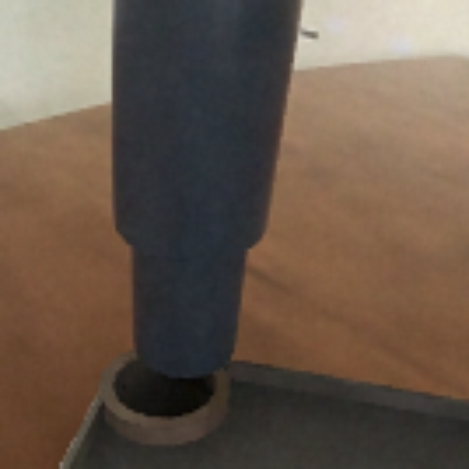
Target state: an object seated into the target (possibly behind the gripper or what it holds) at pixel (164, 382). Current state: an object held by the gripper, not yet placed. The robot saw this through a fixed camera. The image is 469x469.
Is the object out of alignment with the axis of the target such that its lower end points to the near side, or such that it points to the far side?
Far side

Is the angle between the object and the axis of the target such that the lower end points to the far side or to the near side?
Far side

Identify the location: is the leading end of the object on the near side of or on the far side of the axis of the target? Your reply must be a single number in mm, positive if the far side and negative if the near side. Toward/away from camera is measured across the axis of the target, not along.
0.6

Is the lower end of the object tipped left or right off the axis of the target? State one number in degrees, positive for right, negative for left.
-1

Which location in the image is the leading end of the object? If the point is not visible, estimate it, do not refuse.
[184, 339]

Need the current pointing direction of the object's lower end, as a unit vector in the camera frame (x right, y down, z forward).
[-0.14, 0.65, 0.75]

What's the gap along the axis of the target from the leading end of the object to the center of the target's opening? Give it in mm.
6.4 mm

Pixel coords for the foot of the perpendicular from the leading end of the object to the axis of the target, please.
[163, 342]
